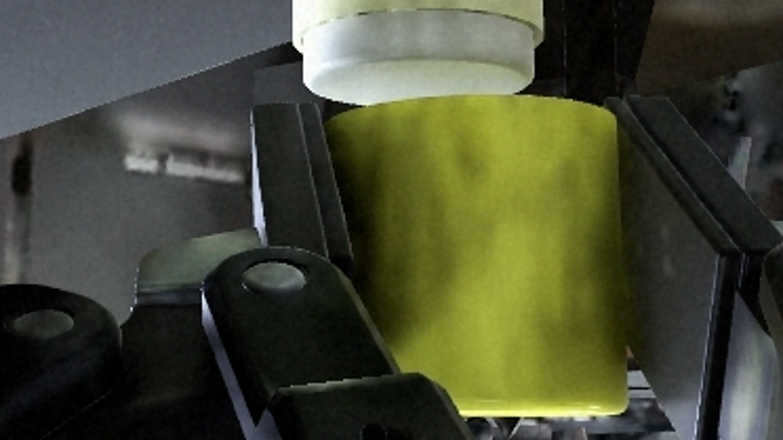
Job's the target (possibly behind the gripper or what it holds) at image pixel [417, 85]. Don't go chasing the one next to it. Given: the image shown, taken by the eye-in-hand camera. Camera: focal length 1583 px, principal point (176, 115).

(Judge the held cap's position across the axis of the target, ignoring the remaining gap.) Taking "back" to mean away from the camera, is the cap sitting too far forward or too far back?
too far forward
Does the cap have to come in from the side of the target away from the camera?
No
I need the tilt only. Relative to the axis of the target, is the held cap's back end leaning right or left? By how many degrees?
Right, 1 deg
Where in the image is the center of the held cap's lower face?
(466, 124)
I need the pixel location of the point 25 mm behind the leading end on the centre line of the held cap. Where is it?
(474, 366)
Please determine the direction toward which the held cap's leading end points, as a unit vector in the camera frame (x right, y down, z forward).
[0.01, -0.98, 0.20]
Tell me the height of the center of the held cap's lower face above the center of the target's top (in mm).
5.2 mm
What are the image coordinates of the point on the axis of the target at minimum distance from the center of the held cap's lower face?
(418, 133)
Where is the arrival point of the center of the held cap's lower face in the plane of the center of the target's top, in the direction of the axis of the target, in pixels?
(466, 76)
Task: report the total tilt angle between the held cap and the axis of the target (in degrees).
1 deg
